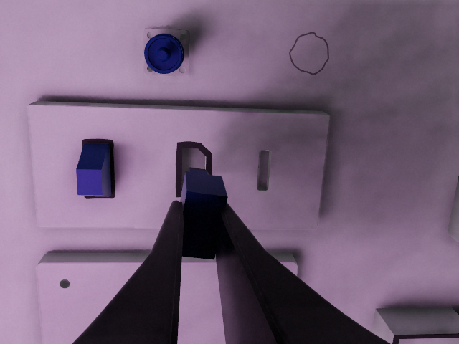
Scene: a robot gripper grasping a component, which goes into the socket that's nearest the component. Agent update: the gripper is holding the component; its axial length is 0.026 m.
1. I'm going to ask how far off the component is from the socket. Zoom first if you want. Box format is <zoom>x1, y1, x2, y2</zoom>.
<zoom>120, 120, 270, 270</zoom>
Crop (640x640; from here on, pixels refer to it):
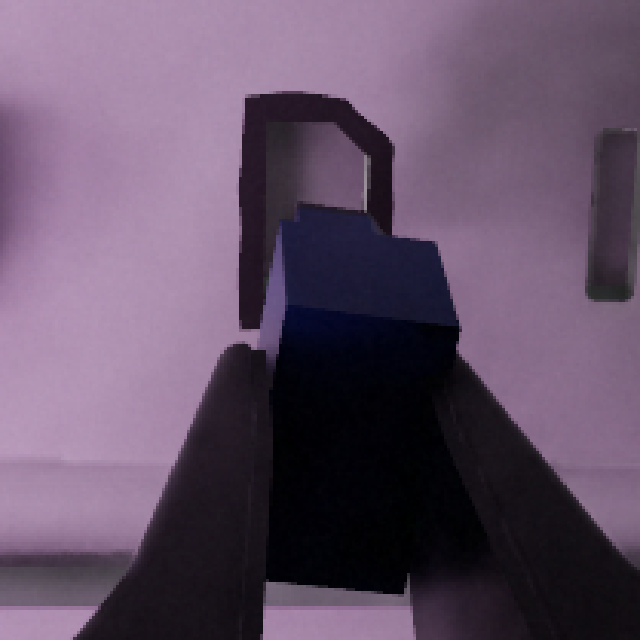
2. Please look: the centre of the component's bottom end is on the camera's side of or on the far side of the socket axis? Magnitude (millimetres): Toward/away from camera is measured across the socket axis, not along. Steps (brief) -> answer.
Leading end at (327, 302), socket at (316, 215)
Gap along the axis ≈ 24.7 mm
Pushed straight in, it lands at (322, 216)
Its miss has a component of 1.1 px away from the camera
Scale that way ≈ 10.16 px/mm
Offset = 1.1 / 10.16 = 0.1 mm
Answer: far side, 0.1 mm
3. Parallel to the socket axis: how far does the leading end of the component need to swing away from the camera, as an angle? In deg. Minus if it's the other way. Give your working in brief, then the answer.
If it were straight, the component would be seen about 19° from end-on
It's seen about 23° from end-on
Its back end leans 23 - 19 = 4° away from the camera, so its leading end points towards the camera
Answer: 4
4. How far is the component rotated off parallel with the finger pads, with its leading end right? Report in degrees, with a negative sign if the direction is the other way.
0
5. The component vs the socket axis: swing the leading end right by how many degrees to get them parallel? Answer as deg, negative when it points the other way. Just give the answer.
1
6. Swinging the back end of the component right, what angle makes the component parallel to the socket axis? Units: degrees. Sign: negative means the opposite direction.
-1
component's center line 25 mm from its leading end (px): (345, 445)
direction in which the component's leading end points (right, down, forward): [-0.12, -0.35, 0.93]
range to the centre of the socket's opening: 17.5 cm
